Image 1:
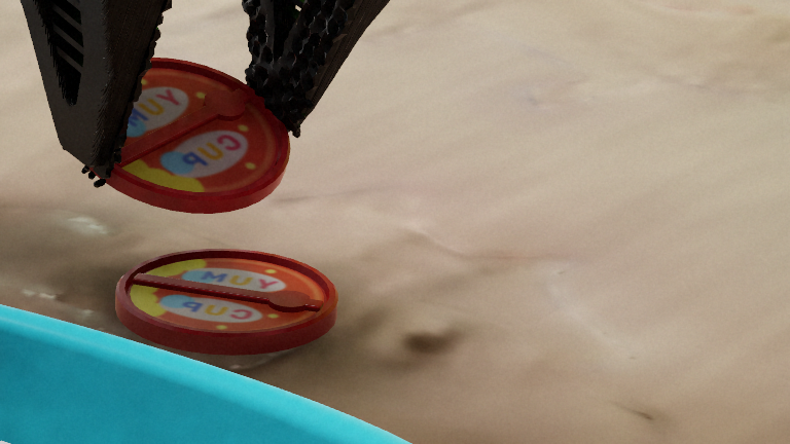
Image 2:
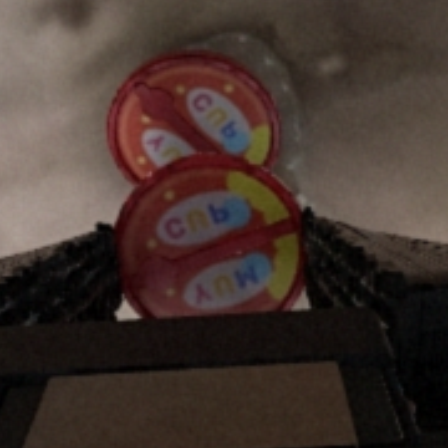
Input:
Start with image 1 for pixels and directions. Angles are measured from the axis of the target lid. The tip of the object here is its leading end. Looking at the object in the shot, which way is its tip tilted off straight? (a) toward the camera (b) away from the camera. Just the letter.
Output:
b

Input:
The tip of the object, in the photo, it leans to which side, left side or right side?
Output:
left

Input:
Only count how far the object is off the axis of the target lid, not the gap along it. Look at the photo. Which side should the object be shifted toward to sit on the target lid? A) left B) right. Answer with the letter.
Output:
B

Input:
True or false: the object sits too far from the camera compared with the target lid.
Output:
True

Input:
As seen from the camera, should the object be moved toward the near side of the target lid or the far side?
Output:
near

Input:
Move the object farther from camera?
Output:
No
